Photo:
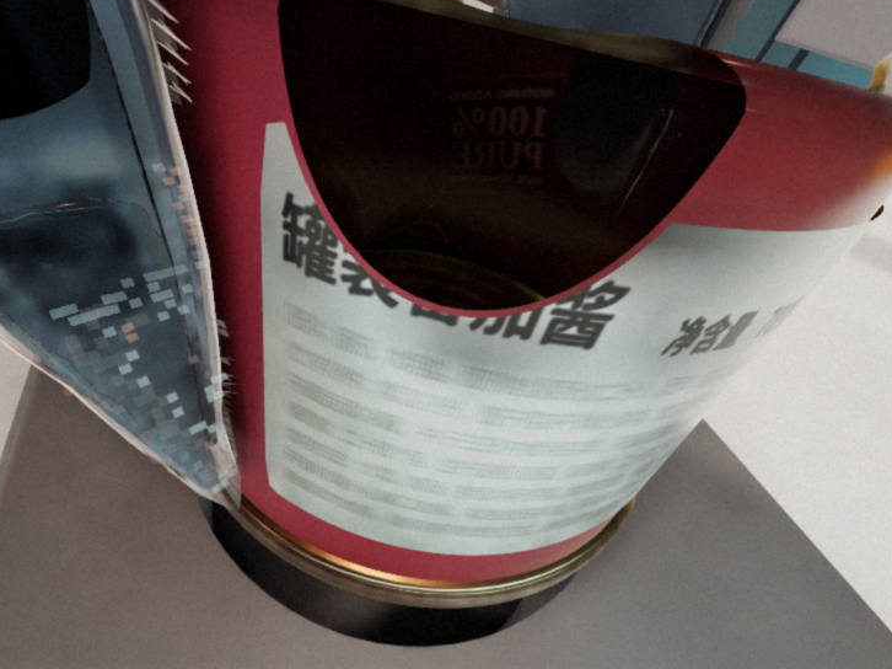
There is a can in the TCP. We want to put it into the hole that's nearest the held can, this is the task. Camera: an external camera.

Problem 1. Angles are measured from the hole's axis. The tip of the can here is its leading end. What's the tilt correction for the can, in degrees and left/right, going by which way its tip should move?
3° left

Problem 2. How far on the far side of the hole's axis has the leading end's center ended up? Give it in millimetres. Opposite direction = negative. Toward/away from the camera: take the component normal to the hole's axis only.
0.4

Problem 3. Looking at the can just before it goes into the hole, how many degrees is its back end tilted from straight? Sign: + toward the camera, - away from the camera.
-7°

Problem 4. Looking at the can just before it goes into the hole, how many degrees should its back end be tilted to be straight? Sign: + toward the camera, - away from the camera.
+7°

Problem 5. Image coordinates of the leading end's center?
(423, 372)

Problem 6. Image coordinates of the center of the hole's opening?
(413, 394)

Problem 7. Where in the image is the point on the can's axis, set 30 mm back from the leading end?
(486, 133)

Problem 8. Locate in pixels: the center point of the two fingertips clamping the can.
(435, 299)

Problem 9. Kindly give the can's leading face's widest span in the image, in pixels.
452 px

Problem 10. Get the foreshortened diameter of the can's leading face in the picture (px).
335 px

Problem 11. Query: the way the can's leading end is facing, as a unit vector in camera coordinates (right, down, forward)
[-0.19, 0.79, 0.58]

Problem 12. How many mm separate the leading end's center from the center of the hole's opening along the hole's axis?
4.6 mm

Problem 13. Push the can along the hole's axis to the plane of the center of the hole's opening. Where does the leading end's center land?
(416, 393)

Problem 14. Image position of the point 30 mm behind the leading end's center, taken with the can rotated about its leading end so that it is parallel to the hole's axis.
(497, 148)
